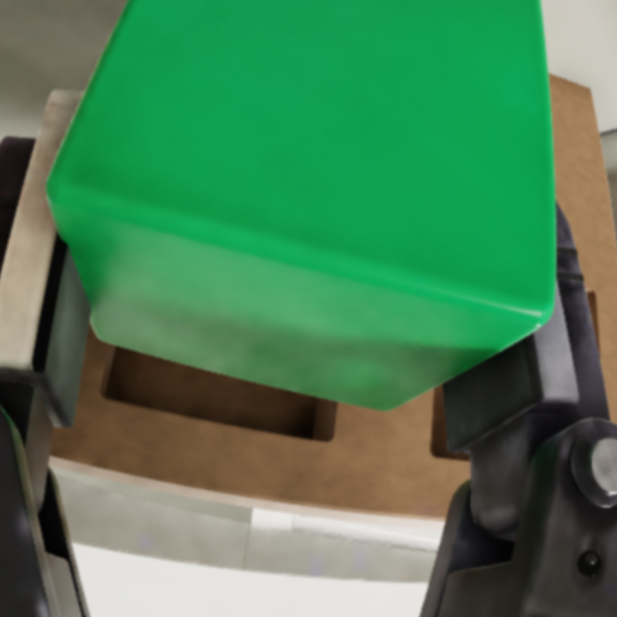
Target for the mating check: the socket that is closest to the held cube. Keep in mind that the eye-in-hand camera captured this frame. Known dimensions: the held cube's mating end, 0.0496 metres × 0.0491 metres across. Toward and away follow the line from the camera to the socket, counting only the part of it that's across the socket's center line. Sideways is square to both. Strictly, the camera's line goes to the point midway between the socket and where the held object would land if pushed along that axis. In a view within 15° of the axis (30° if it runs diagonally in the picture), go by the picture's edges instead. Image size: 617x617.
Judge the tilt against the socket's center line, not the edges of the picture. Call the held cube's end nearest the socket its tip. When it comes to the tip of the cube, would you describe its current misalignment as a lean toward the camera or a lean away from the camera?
Away
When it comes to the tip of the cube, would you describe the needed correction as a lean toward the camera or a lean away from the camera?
Toward
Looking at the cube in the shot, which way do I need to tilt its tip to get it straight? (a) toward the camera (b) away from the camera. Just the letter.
a
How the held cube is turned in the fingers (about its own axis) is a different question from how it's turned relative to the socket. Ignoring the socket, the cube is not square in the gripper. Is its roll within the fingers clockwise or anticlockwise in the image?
Clockwise
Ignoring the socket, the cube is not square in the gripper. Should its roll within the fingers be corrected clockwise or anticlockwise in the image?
Anticlockwise
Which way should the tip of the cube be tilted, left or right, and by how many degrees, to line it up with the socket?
Left, 2.8 degrees
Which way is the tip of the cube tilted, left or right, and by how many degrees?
Right, 2.8 degrees
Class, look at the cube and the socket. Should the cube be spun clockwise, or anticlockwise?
anticlockwise
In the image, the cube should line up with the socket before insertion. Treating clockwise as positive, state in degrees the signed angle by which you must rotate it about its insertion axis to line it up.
-3.5°
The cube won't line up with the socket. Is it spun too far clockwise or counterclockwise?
It's spun 3.5° too far clockwise.
